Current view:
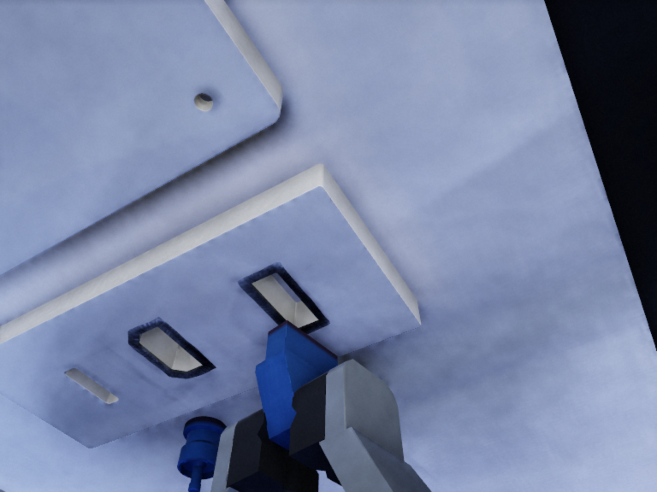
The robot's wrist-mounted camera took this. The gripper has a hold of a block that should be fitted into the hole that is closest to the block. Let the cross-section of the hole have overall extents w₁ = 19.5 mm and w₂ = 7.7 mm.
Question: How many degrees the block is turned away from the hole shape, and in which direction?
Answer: 11.5° counterclockwise
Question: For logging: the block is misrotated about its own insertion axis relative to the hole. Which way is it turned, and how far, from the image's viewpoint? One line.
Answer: counterclockwise 11.5 degrees
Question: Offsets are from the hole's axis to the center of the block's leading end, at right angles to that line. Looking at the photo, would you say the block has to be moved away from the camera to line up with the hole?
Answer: No
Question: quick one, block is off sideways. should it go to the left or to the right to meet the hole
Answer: to the left
